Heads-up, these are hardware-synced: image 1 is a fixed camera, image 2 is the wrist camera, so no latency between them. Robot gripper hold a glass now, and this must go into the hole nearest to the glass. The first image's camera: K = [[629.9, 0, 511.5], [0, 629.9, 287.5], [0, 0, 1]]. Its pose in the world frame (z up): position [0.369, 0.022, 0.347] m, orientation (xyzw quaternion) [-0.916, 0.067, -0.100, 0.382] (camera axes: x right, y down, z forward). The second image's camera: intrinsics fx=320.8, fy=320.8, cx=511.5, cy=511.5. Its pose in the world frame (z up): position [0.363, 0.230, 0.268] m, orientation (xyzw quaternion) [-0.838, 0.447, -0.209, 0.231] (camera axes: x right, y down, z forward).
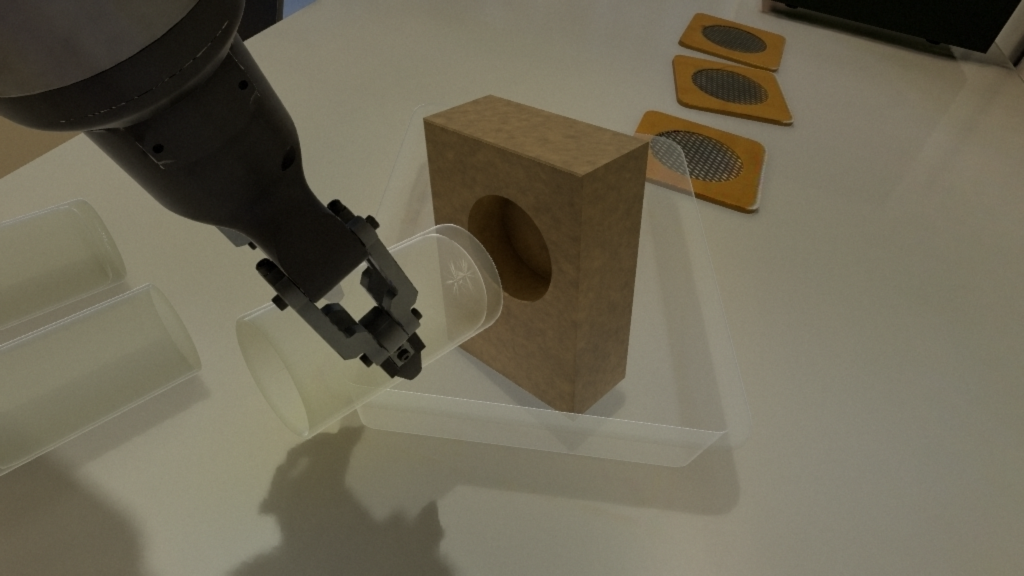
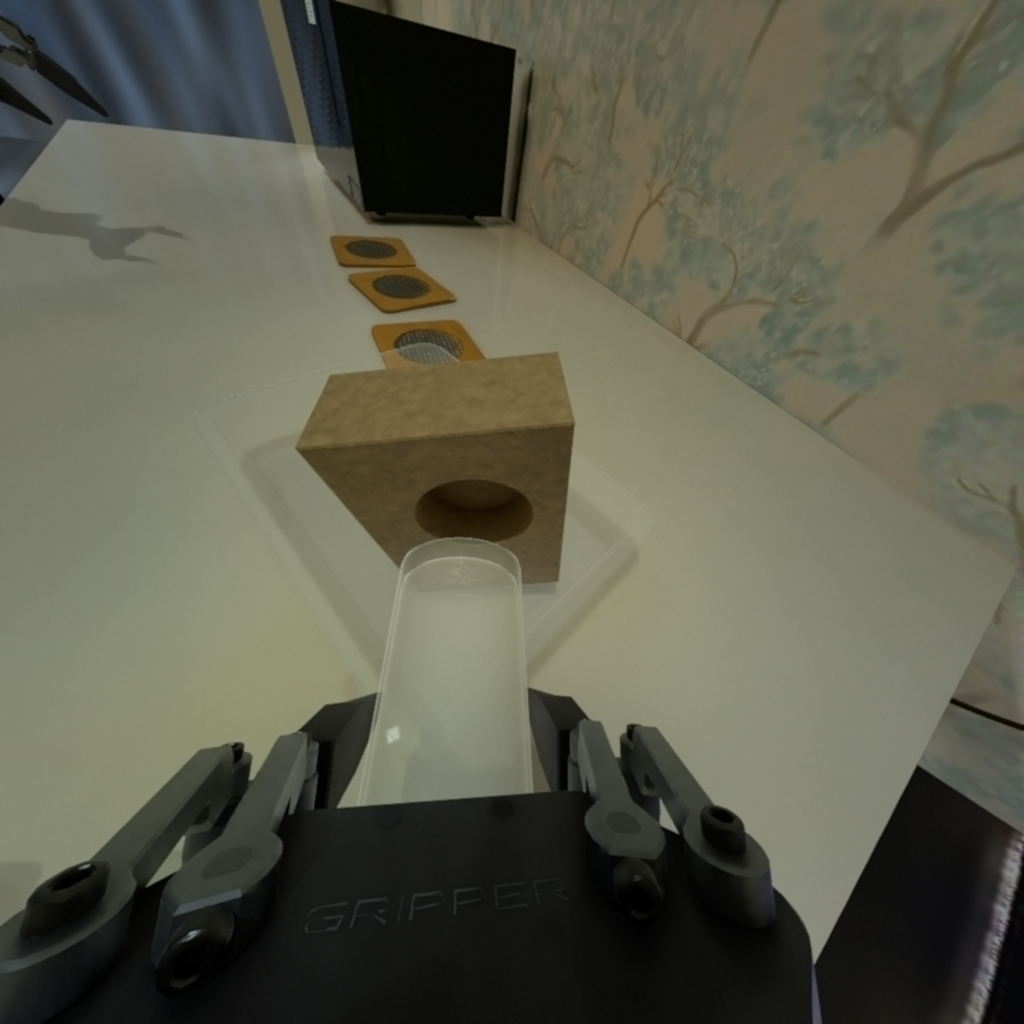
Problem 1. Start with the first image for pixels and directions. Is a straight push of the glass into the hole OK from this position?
No. Move the glass 10.3 mm nearer to the camera. Then push it straight in.
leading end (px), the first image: (467, 273)
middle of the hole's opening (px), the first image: (507, 250)
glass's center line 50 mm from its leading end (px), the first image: (394, 313)
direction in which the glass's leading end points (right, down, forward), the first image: [0.70, -0.41, 0.58]
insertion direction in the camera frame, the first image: [0.70, -0.43, 0.58]
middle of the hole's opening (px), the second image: (475, 517)
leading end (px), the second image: (462, 564)
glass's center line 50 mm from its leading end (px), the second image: (456, 665)
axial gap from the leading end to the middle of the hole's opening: 24.9 mm
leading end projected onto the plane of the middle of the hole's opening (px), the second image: (464, 525)
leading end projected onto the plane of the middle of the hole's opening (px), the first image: (498, 256)
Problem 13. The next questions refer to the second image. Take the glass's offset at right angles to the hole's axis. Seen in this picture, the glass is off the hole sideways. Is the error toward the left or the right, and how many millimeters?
Toward the left, 6.0 mm
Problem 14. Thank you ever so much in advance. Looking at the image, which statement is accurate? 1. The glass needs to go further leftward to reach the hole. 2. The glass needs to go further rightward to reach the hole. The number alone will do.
2
